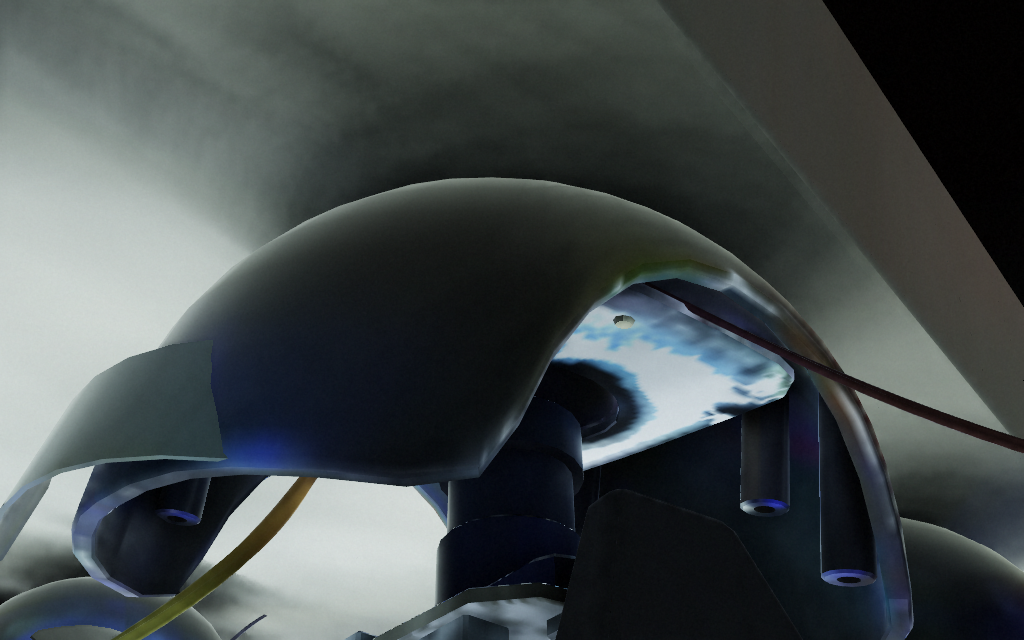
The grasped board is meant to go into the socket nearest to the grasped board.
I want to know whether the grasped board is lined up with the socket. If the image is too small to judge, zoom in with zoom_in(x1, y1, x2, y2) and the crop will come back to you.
zoom_in(320, 230, 730, 640)
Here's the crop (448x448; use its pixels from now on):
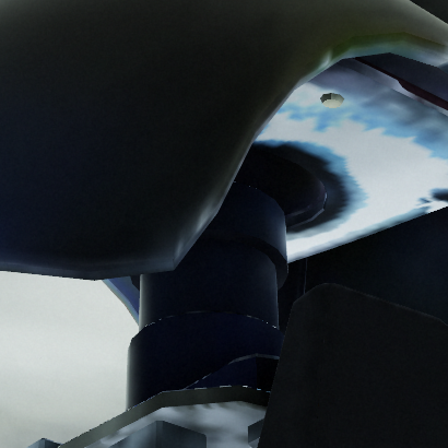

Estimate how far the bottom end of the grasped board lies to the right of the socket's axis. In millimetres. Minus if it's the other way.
0

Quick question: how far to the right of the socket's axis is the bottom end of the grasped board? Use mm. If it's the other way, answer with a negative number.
0

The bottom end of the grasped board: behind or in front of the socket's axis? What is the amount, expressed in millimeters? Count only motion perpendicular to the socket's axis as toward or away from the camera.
0 mm

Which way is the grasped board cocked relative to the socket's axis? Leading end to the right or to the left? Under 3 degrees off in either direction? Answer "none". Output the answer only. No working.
left

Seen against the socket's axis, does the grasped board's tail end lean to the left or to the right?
right

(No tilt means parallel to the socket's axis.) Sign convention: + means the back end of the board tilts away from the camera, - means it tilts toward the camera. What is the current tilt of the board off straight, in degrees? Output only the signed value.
-11.6
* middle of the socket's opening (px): (213, 190)
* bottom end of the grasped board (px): (208, 220)
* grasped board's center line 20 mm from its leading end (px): (209, 397)
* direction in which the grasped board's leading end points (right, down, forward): [-0.01, -0.78, 0.63]
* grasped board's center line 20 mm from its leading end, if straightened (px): (186, 410)
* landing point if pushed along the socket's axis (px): (211, 191)
